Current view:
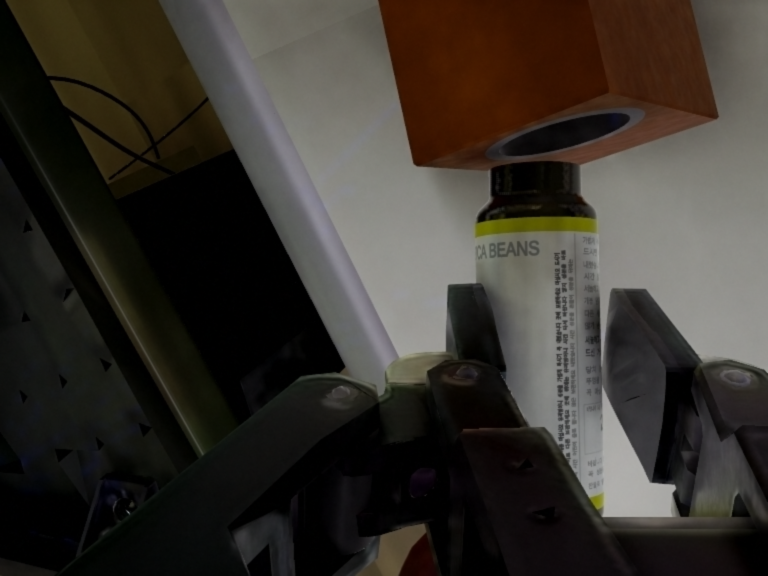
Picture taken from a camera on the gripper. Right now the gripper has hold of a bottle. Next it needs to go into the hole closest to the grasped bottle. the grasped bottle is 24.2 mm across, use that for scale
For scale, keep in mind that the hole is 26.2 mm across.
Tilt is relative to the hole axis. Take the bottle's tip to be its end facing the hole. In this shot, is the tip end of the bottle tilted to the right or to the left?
It's tilted to the right.

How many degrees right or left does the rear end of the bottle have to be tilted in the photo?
11° right.

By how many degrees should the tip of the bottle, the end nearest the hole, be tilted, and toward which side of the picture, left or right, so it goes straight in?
11° to the left

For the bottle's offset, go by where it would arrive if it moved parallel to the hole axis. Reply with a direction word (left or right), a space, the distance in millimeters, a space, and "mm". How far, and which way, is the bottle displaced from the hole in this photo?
left 7.0 mm
